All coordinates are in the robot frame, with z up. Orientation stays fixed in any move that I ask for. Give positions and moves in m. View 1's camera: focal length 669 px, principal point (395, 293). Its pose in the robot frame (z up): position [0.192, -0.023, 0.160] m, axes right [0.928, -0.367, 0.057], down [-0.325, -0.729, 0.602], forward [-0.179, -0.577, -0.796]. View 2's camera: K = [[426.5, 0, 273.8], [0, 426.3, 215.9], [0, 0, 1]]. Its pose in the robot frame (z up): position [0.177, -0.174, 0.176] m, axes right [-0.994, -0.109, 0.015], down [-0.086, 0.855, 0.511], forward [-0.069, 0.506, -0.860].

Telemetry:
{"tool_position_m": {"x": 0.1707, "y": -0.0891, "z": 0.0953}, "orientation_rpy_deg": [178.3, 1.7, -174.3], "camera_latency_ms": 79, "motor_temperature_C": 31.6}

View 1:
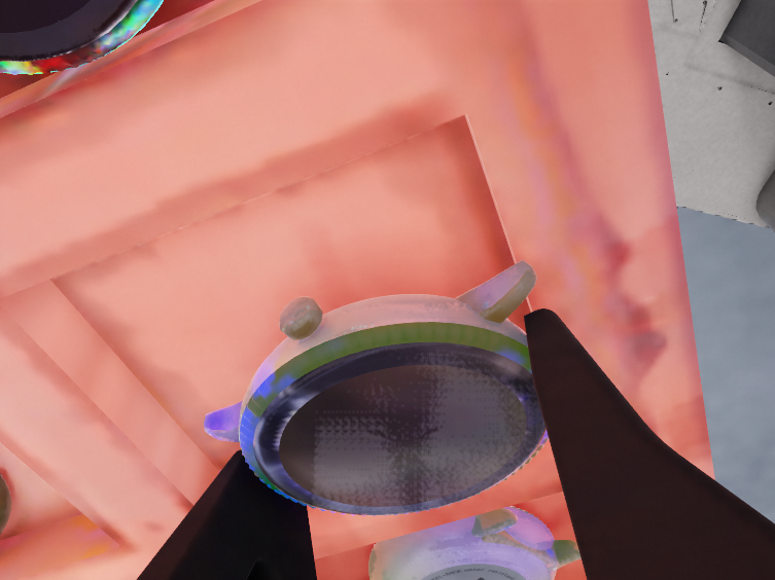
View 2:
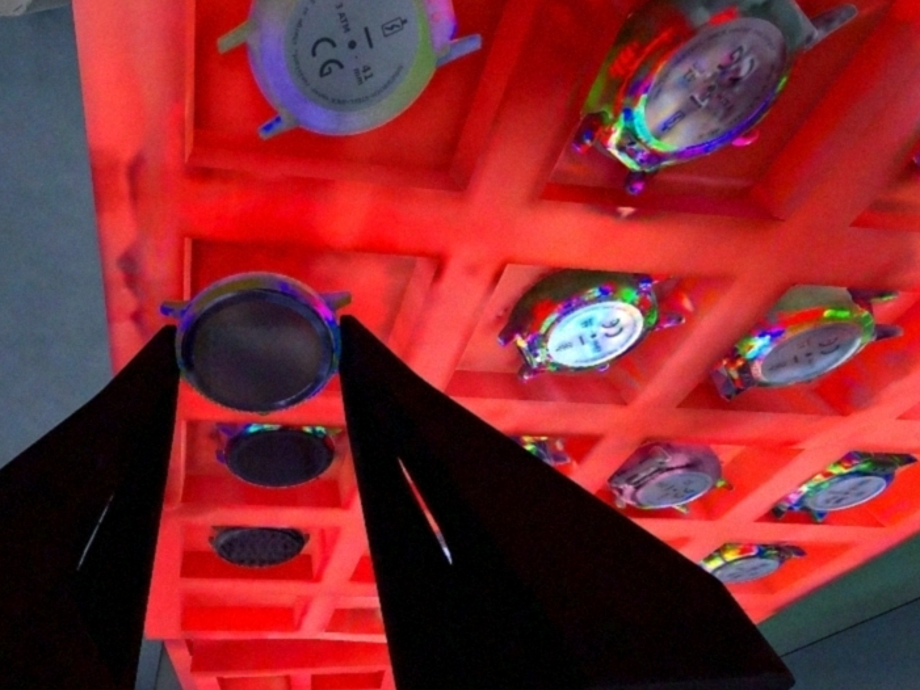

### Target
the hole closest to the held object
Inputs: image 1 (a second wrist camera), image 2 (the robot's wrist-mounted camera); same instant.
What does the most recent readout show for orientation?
[178.3, 1.7, -174.3]
